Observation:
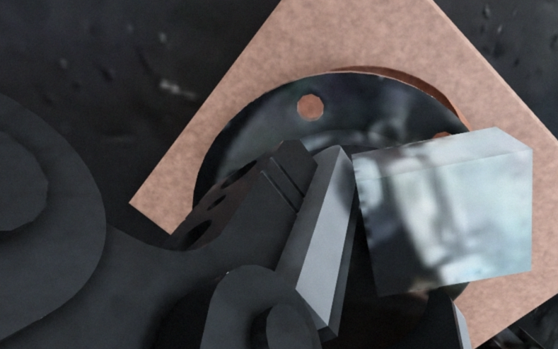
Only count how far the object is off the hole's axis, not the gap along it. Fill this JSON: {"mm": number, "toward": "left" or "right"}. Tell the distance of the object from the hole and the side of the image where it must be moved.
{"mm": 4, "toward": "right"}
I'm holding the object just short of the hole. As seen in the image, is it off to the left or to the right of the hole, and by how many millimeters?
To the left, 4 mm
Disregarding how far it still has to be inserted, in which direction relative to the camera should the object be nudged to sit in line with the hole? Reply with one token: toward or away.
away
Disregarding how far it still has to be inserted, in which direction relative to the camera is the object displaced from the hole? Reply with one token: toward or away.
toward
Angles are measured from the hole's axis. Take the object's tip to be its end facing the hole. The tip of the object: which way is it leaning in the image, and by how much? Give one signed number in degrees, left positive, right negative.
6°
